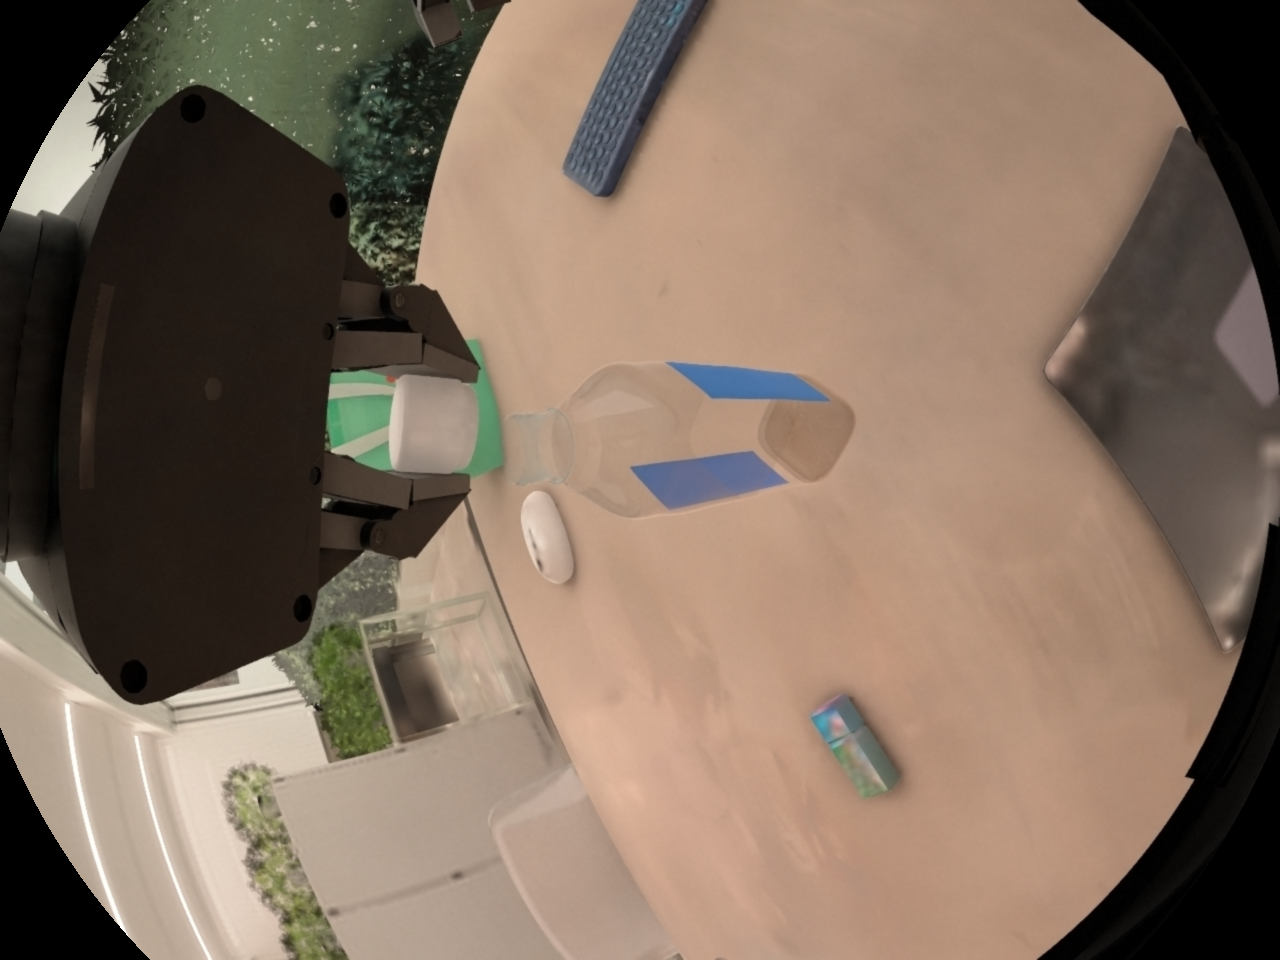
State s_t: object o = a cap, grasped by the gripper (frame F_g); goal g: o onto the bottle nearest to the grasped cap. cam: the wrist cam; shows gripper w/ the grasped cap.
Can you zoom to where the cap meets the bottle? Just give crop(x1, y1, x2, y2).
crop(340, 320, 550, 530)
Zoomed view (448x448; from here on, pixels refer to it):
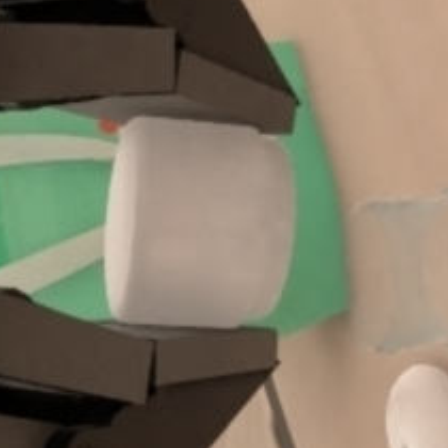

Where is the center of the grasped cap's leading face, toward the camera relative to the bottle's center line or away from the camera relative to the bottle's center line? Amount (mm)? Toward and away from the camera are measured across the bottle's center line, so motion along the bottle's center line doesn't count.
Toward, 0.6 mm

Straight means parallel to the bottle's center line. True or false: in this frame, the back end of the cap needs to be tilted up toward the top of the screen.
False

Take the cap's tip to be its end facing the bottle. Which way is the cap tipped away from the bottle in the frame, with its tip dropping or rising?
dropping

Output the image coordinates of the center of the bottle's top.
[372, 276]

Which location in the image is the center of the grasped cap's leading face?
[266, 228]

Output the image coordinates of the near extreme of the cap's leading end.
[295, 223]

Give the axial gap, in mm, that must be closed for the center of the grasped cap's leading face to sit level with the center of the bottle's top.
18.5 mm

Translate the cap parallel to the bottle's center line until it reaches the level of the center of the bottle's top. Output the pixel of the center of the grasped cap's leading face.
[369, 221]

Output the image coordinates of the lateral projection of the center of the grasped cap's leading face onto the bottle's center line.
[269, 286]
